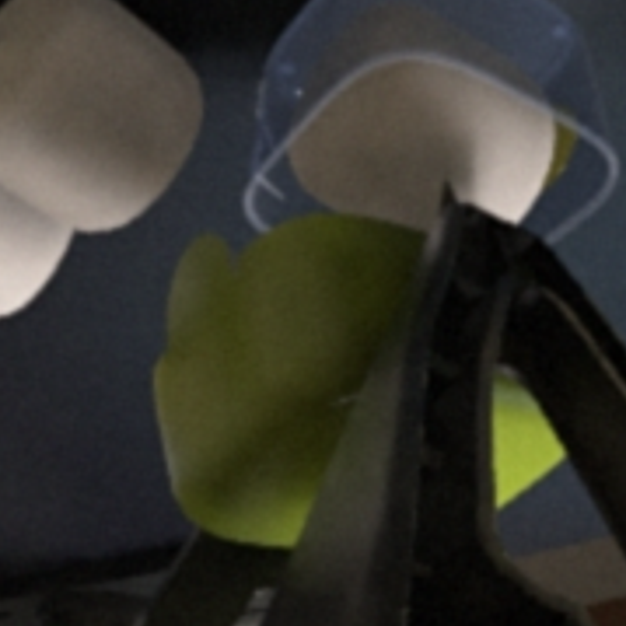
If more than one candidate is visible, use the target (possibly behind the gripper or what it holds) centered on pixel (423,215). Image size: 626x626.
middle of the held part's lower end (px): (341, 285)
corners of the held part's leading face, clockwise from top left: (204, 223), (489, 301), (452, 336), (173, 267)
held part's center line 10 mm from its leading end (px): (356, 346)
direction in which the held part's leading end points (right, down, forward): [-0.20, -0.77, 0.60]
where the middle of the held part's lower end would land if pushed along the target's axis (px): (343, 201)
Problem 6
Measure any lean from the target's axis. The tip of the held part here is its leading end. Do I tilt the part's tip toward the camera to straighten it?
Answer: Yes.
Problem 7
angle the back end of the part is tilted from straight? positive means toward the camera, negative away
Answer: +3°
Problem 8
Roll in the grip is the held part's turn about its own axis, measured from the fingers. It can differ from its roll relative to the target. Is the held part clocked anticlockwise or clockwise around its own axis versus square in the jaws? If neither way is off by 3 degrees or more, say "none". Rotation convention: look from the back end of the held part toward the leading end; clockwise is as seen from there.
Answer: none
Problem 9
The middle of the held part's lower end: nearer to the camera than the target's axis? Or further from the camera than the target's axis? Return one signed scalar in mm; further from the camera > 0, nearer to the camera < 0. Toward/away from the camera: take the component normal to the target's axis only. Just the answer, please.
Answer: -3
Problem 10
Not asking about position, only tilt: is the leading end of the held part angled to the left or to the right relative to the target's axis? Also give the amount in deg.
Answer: 12 degrees left
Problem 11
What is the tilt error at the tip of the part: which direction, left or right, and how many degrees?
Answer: Left, 12°
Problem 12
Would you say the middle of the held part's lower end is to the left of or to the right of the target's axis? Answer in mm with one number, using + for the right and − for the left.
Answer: -11
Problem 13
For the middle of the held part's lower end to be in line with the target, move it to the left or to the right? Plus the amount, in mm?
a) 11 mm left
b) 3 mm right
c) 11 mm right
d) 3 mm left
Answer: c
